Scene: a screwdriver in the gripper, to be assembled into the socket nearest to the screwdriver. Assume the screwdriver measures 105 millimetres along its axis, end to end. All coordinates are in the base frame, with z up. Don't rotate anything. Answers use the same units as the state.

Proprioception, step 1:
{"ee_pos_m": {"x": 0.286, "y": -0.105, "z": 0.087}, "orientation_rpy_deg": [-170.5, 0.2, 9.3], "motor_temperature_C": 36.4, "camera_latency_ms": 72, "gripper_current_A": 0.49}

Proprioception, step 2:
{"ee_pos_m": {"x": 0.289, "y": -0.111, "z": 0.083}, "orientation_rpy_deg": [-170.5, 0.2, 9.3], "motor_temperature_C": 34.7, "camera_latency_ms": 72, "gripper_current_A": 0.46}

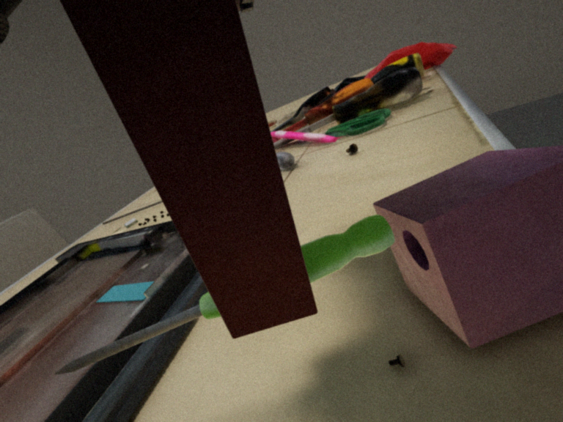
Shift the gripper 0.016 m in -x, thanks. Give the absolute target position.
{"x": 0.273, "y": -0.111, "z": 0.083}

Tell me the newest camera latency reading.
72 ms

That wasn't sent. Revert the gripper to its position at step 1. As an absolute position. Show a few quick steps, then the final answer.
Now at {"x": 0.289, "y": -0.111, "z": 0.083}
Move by {"x": -0.003, "y": 0.006, "z": 0.004}
x: 0.289 - 0.003 = 0.286
y: -0.111 + 0.006 = -0.105
z: 0.083 + 0.004 = 0.087
=> {"x": 0.286, "y": -0.105, "z": 0.087}
